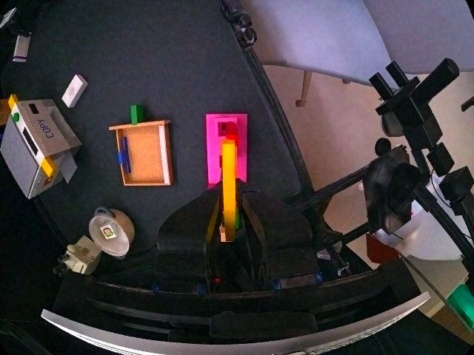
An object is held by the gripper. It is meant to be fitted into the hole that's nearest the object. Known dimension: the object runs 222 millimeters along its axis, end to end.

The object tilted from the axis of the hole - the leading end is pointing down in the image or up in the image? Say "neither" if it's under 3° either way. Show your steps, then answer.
Leading end at (231, 127)
50 mm back along its center line: (231, 138)
If it were straight, that would be at (231, 131)
The difference has a component of 7.4 px down in the image
At about 0.8 px/mm, that's 7.4 / 0.8 = 9.2 mm
Its tail end leans asin(9.2 / 50) = 11° that way, so its leading end points up in the image
Answer: up
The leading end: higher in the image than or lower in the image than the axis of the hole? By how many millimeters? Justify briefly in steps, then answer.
Leading end at (231, 127), hole at (225, 129)
Gap along the axis ≈ 2.9 mm
Pushed straight in, it lands at (231, 127)
Its miss has a component of 1.4 px up in the image
Scale that way ≈ 0.66 px/mm
Offset = 1.4 / 0.66 = 2.1 mm
Answer: higher, 2.1 mm
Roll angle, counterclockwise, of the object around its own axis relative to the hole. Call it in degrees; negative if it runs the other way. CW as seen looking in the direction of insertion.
0
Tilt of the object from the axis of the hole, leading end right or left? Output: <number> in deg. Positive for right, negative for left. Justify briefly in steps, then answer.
Leading end at (231, 127)
50 mm back along its center line: (231, 138)
If it were straight, that would be at (231, 131)
The difference has a component of 0.7 px right
At about 0.81 px/mm, that's 0.7 / 0.81 = 0.9 mm
Its tail end leans asin(0.9 / 50) = 1° that way, so its leading end points left
Answer: -1
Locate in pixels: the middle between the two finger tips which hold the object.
(228, 184)
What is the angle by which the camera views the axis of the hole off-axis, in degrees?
5°
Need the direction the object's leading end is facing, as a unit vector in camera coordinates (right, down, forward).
[-0.05, -0.49, 0.87]
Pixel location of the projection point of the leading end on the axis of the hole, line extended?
(225, 129)
